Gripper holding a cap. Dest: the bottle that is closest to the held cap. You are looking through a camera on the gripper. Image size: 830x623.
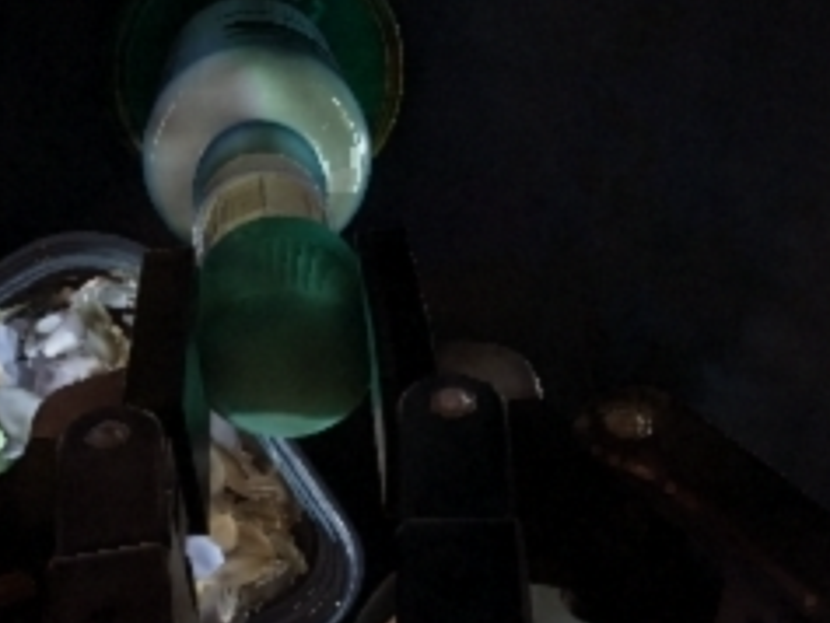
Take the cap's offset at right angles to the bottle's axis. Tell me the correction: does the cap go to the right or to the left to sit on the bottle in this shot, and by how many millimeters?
To the left, 2 millimeters
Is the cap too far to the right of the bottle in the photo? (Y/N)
Y
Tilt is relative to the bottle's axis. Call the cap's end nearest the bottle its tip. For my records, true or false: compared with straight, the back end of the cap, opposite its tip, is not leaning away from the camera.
False
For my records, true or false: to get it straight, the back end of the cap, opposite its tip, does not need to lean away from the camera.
True
